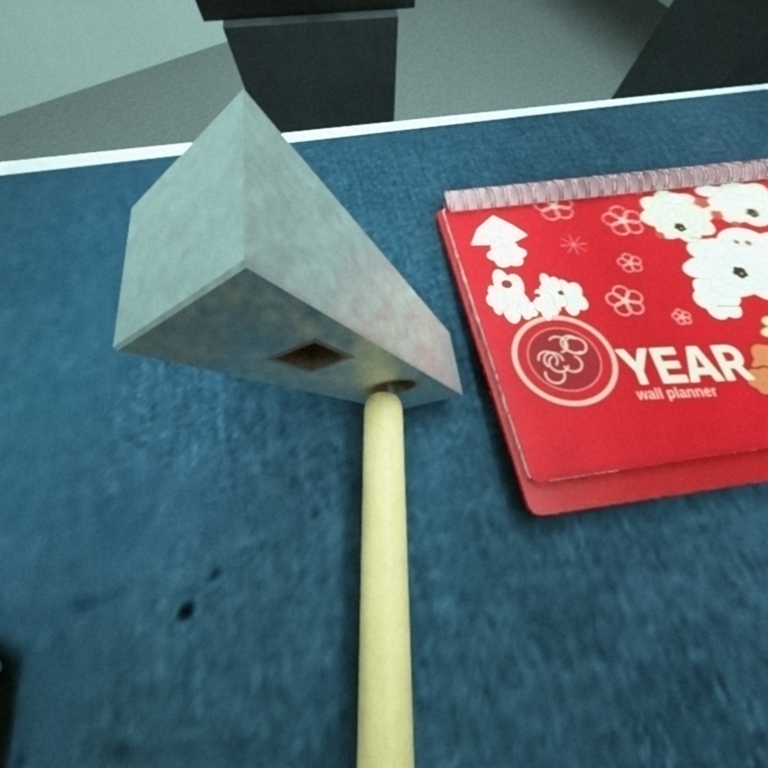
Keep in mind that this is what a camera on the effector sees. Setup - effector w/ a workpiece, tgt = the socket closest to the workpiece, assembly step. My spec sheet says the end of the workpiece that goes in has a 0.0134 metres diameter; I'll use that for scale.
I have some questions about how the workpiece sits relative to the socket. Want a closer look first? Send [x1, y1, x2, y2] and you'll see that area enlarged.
[260, 310, 490, 540]
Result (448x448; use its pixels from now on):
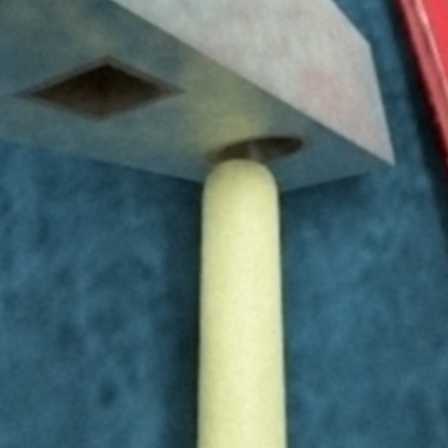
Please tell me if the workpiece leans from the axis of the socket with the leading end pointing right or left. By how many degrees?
right, 7°
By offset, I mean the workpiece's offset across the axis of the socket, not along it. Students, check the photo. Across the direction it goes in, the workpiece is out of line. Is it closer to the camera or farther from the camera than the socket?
Farther
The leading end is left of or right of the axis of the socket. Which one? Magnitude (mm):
left, 4 mm
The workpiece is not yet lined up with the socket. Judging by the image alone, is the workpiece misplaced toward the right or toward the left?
Toward the left
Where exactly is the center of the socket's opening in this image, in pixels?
(259, 150)
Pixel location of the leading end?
(240, 161)
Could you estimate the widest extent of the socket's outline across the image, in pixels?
91 px
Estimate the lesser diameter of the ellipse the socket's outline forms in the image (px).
23 px
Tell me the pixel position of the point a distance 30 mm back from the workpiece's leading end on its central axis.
(241, 335)
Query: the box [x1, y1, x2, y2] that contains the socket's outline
[214, 136, 304, 163]
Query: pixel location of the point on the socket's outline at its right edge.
(304, 144)
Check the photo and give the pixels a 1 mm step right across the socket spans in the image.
5.8
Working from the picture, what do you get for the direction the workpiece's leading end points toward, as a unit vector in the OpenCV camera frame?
[-0.01, -0.96, 0.27]
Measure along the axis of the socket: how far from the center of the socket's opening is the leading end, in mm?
0 mm
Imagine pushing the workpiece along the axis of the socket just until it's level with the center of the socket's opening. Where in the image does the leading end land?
(240, 161)
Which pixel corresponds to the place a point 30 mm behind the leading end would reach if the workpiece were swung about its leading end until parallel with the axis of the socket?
(264, 334)
